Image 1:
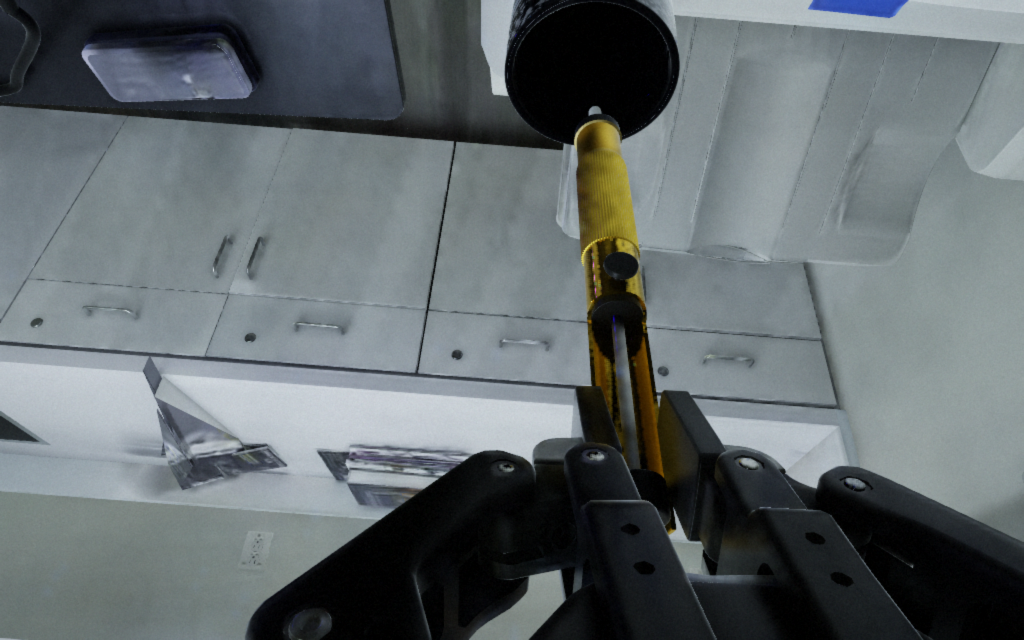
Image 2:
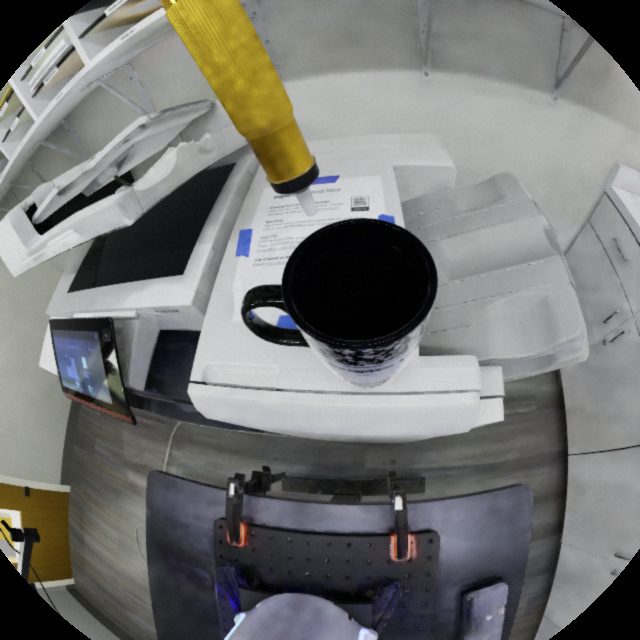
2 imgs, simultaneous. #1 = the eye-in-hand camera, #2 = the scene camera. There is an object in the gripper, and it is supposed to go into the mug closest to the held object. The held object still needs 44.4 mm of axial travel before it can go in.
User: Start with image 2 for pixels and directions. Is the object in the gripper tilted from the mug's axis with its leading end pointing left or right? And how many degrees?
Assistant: right, 7°
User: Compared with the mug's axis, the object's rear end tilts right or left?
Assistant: left
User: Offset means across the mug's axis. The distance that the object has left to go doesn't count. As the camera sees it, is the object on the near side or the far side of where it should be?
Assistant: the far side
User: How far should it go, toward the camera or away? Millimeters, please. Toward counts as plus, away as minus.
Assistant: +3.0 mm
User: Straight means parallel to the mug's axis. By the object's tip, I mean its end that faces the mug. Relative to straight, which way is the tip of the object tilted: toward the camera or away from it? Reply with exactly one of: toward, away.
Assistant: toward
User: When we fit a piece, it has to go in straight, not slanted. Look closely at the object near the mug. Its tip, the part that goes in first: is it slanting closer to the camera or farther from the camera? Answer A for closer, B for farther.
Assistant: A
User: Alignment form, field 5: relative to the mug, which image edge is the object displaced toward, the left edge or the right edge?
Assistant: Left edge
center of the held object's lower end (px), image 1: (594, 111)
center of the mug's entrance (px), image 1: (590, 79)
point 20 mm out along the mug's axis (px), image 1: (590, 105)
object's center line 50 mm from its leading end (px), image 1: (602, 178)
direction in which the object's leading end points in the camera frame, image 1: [0.03, -0.75, 0.66]
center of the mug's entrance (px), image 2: (358, 271)
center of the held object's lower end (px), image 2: (312, 212)
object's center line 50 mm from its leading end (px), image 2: (259, 107)
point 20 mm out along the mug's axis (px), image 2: (354, 247)
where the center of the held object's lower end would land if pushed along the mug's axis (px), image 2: (330, 272)
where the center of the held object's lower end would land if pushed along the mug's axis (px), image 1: (595, 52)
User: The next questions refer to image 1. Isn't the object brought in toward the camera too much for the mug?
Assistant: Yes
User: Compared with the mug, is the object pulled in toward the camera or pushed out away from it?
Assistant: Pulled in
